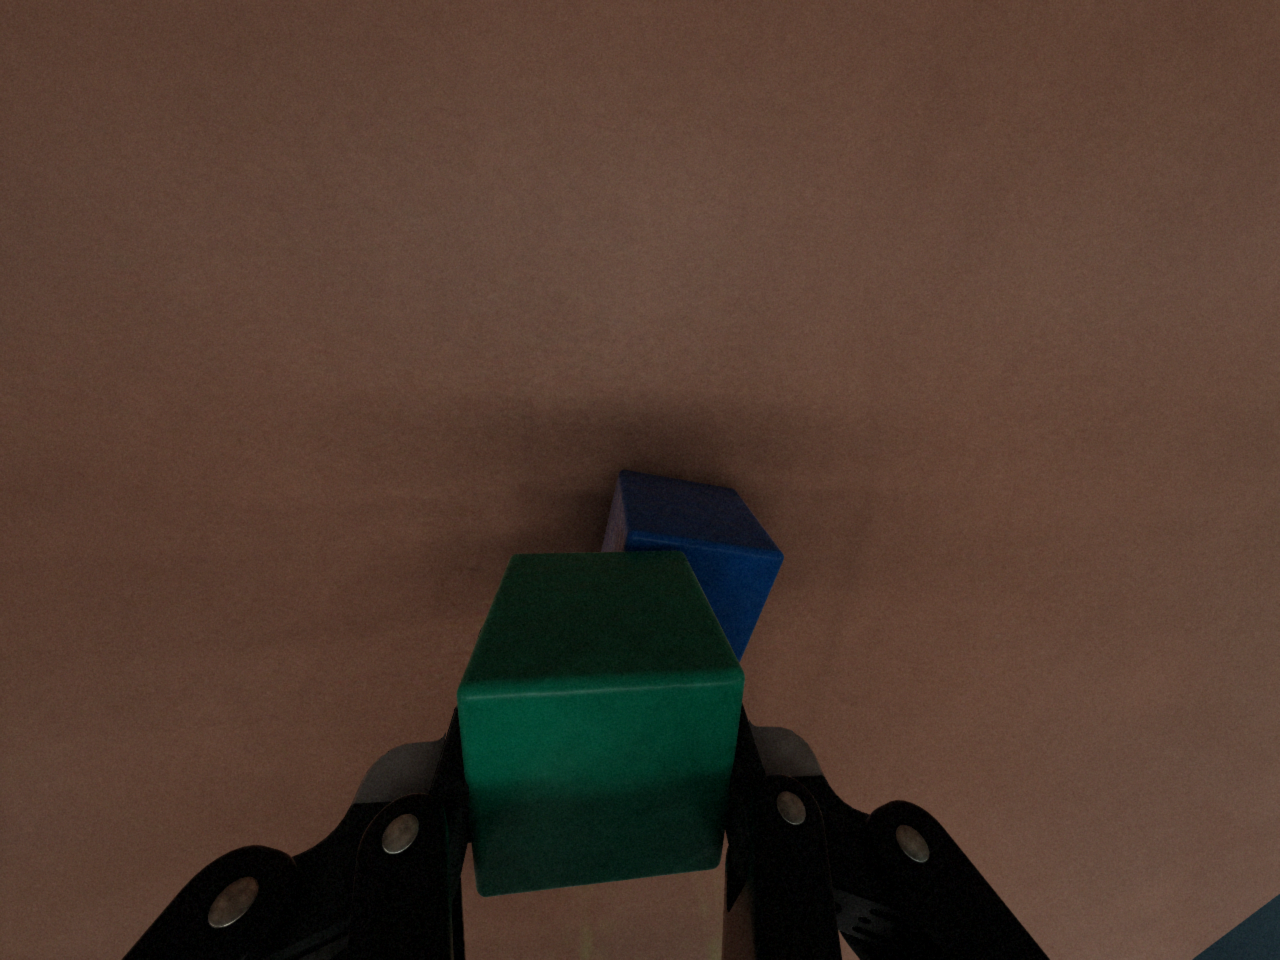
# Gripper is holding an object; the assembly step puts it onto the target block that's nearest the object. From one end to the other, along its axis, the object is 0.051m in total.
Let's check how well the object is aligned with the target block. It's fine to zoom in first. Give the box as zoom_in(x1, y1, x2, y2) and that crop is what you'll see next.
zoom_in(390, 380, 970, 960)
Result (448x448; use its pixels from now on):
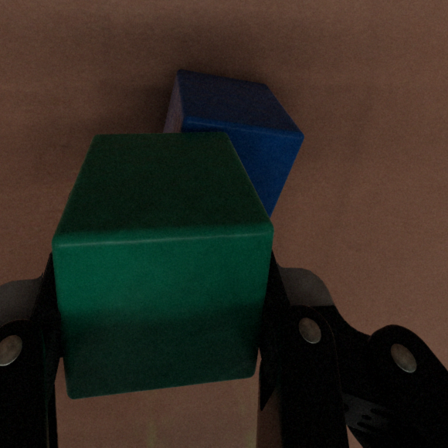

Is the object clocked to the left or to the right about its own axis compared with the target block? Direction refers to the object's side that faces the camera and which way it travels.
left

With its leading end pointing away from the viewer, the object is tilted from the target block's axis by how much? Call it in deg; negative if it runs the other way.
+7

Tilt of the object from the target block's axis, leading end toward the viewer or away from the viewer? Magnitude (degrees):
7° away

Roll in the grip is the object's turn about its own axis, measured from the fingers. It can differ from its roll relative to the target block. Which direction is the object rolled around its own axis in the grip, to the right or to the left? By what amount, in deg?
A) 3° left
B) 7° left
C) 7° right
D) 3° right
A

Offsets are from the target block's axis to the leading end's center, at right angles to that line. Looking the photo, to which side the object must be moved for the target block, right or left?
Right

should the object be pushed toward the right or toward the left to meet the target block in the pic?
toward the right

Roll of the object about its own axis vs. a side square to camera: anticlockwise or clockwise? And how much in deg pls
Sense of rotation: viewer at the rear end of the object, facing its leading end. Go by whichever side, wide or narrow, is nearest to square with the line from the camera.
3° clockwise

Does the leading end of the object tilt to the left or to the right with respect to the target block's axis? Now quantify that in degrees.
2° left

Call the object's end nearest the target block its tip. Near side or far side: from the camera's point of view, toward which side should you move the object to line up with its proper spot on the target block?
Far side

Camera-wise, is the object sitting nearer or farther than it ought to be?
nearer

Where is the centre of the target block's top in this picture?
[231, 177]

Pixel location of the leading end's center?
[161, 188]

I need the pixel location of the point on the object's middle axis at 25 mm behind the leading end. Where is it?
[163, 237]

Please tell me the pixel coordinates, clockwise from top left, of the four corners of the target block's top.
[185, 118], [307, 136], [269, 224], [160, 215]

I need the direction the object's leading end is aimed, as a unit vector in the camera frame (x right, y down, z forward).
[-0.12, -0.28, 0.95]

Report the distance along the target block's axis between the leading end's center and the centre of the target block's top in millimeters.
4 mm

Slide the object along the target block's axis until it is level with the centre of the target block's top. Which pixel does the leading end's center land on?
[161, 181]
